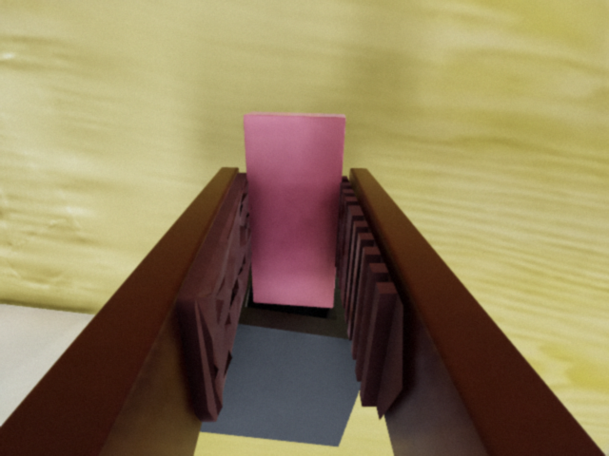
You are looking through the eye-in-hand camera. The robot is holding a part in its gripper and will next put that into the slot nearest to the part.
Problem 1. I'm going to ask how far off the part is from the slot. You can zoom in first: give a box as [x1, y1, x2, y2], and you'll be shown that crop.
[130, 20, 510, 400]
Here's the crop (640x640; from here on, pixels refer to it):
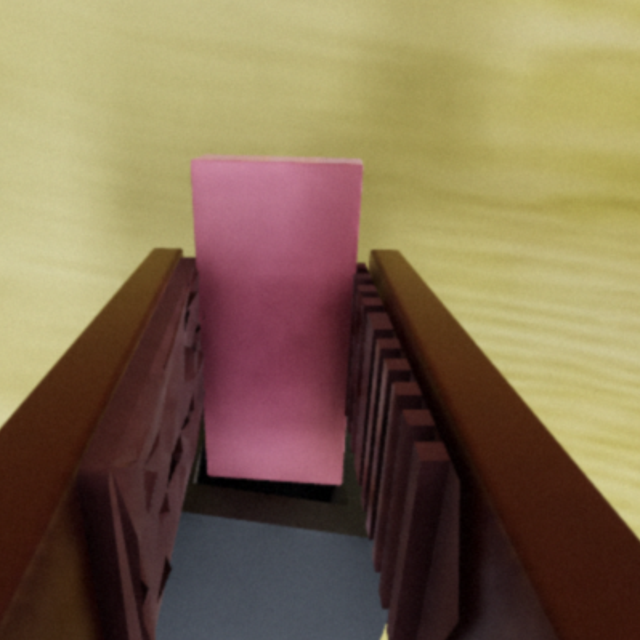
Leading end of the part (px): [276, 466]
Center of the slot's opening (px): [272, 471]
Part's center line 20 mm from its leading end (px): [277, 348]
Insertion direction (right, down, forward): [-0.19, 0.89, 0.40]
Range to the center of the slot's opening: 9.3 cm
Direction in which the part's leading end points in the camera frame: [-0.02, 0.91, 0.41]
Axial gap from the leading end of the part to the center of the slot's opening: 4.4 mm
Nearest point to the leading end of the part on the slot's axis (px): [277, 449]
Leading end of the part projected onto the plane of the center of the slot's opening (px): [271, 489]
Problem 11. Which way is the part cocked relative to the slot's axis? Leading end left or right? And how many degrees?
Right, 10°
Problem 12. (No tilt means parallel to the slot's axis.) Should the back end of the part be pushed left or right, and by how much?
Right, 10°
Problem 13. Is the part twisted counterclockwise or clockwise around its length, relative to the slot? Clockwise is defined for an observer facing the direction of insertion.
Clockwise
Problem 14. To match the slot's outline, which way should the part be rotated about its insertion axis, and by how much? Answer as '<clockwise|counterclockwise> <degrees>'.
counterclockwise 6
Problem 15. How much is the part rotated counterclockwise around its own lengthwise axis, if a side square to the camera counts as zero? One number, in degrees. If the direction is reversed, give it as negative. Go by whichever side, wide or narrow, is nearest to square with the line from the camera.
-6
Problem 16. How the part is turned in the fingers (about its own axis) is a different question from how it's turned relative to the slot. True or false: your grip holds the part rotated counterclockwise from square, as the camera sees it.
False
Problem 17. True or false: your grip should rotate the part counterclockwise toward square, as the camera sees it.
True
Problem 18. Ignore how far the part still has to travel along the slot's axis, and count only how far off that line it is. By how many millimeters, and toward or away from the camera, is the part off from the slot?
4.6 mm toward the camera.
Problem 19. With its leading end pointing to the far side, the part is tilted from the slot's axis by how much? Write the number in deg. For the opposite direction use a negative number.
1
